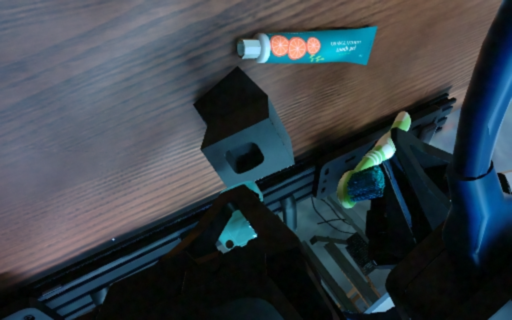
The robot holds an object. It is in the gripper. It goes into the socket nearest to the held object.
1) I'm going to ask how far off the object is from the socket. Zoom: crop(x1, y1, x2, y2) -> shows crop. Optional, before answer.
crop(180, 100, 330, 250)
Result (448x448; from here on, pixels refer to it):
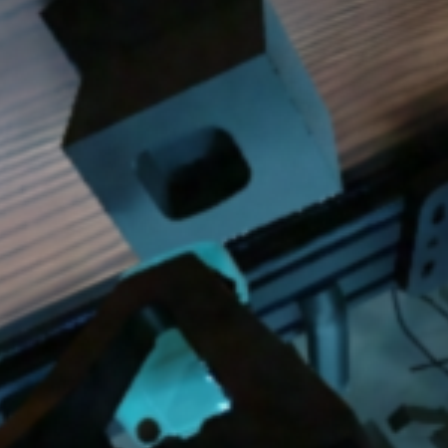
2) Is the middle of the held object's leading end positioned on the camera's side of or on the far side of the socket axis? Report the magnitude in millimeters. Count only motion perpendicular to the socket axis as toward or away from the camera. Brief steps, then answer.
Leading end at (184, 277), socket at (193, 172)
Gap along the axis ≈ 31.8 mm
Pushed straight in, it lands at (191, 190)
Its miss has a component of 18.1 px away from the camera
Scale that way ≈ 3.85 px/mm
Offset = 18.1 / 3.85 = 4.7 mm
Final answer: 4.7 mm to the far side
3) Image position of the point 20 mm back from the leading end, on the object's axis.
(180, 345)
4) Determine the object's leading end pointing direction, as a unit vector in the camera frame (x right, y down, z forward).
[0.00, -0.52, 0.86]
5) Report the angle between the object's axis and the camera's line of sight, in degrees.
37
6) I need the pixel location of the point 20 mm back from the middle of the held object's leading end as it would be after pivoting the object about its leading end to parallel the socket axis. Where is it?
(179, 346)
